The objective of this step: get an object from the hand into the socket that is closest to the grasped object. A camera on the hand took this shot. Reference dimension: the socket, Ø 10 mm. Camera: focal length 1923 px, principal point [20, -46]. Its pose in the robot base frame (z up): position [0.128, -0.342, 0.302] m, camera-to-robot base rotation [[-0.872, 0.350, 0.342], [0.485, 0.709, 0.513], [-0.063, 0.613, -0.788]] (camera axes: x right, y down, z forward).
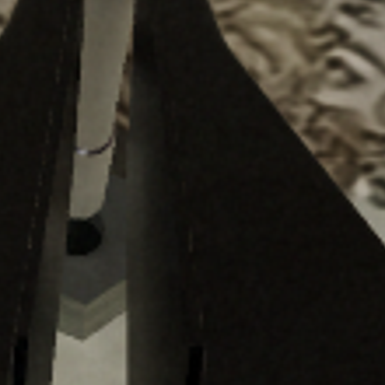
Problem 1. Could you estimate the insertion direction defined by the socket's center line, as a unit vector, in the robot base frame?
[0.44, 0.76, -0.48]
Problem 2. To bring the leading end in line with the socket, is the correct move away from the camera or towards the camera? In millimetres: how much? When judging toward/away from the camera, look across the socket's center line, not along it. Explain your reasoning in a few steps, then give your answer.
Leading end at [80, 194], socket at [77, 229]
Gap along the axis ≈ 21.5 mm
Pushed straight in, it lands at [78, 227]
Its miss has a component of 1.9 px away from the camera
Scale that way ≈ 5.3 px/mm
Offset = 1.9 / 5.3 = 0.4 mm
=> towards, 0.4 mm
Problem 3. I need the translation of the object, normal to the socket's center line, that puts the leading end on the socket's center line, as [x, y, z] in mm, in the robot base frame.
[0.2, 0.1, 0.3]
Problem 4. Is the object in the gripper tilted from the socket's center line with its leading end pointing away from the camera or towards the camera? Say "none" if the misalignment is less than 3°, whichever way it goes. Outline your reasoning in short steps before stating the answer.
If it were straight, the object would be seen about 16° from end-on
It's seen about 12° from end-on
Its tail end leans 16 - 12 = 4° towards the camera, so its leading end points away from the camera
=> away
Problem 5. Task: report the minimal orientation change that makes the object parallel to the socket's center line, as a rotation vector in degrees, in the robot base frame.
[4, -2, 1]
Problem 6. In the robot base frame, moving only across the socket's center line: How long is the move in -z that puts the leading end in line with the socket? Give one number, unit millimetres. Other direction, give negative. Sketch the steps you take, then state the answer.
Move right ≈ -0.2 mm, along [-0.86, 0.51, 0.00]
Move away from the camera ≈ -0.4 mm, along [-0.25, -0.42, -0.87]
z: -0.2 × 0.0 + -0.4 × -0.87 = 0.3 mm
=> -0.3
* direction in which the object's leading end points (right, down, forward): [0.00, 0.32, 0.95]
